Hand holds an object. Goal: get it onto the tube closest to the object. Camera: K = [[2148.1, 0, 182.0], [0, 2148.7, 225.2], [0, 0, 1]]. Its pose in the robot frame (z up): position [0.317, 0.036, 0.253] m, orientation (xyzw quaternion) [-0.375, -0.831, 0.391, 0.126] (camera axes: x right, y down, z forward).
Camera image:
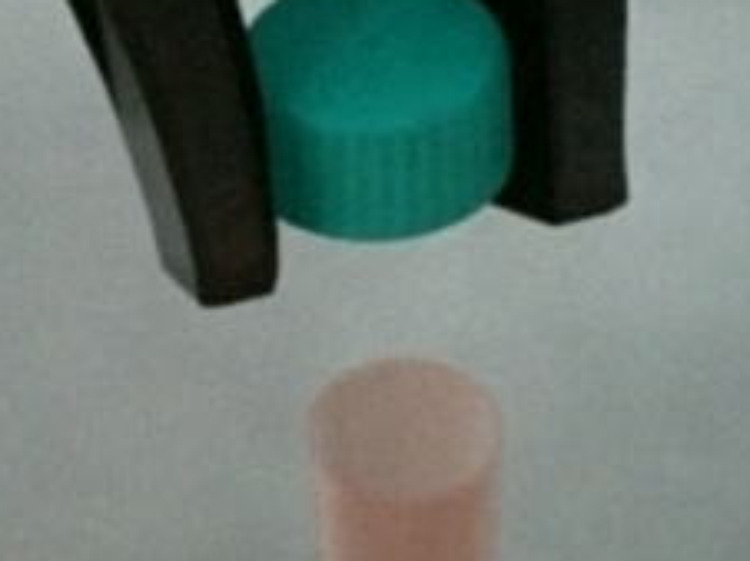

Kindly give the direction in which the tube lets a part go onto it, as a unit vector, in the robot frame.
[0.00, 0.00, -1.00]
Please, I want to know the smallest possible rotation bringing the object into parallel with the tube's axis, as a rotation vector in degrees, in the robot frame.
[0, 1, 0]
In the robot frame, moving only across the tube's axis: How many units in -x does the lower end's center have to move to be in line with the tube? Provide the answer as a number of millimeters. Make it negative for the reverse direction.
-2.1
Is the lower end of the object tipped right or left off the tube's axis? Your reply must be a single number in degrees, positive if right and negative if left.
-0.3
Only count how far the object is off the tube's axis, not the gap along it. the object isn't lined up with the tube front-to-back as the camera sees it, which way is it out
back, away from the camera
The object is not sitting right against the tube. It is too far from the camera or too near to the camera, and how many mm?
Too far from the camera, by 4.2 mm.
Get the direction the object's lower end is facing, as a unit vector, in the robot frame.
[0.01, 0.01, -1.00]
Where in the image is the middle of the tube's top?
(404, 429)
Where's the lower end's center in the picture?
(375, 153)
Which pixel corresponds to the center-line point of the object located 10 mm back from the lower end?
(372, 49)
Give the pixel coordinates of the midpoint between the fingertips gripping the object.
(393, 251)
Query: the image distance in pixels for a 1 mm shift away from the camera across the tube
8.8
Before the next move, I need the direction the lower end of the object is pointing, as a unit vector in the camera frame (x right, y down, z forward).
[0.08, 0.75, 0.65]
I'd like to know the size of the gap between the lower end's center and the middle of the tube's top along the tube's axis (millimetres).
26.8 mm
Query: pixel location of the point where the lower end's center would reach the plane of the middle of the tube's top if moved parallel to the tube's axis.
(382, 392)
